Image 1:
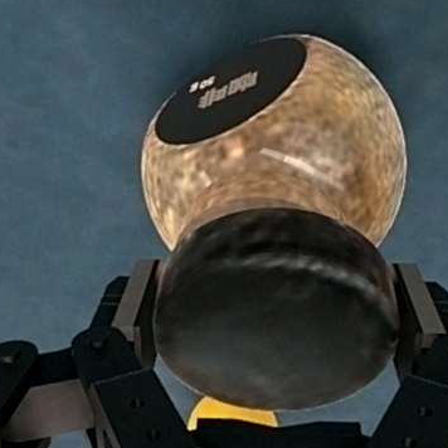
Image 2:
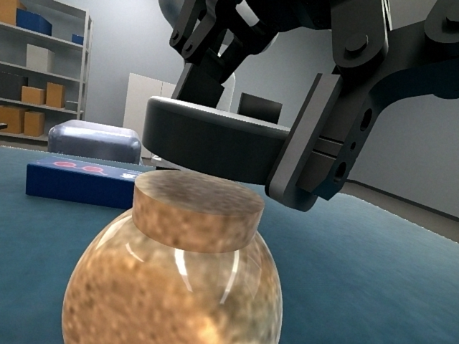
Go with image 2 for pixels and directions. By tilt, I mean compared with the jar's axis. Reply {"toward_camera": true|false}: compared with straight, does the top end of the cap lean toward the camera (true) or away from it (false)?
{"toward_camera": true}
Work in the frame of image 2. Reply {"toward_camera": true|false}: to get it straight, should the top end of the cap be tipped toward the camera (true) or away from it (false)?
{"toward_camera": false}
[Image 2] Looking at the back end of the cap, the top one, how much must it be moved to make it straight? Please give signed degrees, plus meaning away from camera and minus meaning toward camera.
+3°
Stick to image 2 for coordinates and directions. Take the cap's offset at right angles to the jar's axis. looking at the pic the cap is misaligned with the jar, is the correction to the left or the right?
to the left
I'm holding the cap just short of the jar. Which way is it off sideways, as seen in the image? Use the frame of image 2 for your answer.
Right.
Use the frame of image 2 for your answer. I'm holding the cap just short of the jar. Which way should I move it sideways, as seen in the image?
Left.
